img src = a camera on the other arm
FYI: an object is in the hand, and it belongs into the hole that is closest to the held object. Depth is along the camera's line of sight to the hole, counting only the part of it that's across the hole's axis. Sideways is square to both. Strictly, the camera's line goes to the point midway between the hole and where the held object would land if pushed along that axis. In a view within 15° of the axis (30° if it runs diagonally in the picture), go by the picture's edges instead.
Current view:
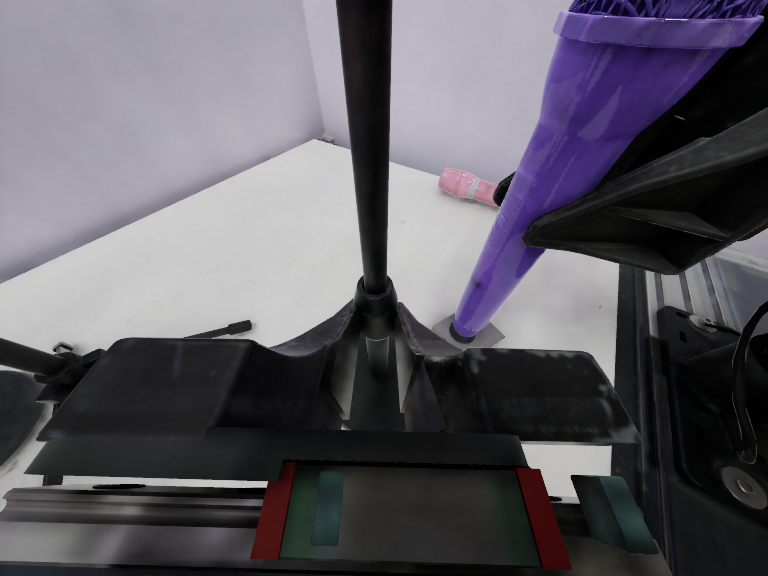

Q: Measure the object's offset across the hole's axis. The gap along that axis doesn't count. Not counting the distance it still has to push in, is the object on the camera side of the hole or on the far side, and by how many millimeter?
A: On the far side, 4.5 mm.
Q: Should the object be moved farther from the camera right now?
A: No
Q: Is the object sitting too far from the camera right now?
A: Yes
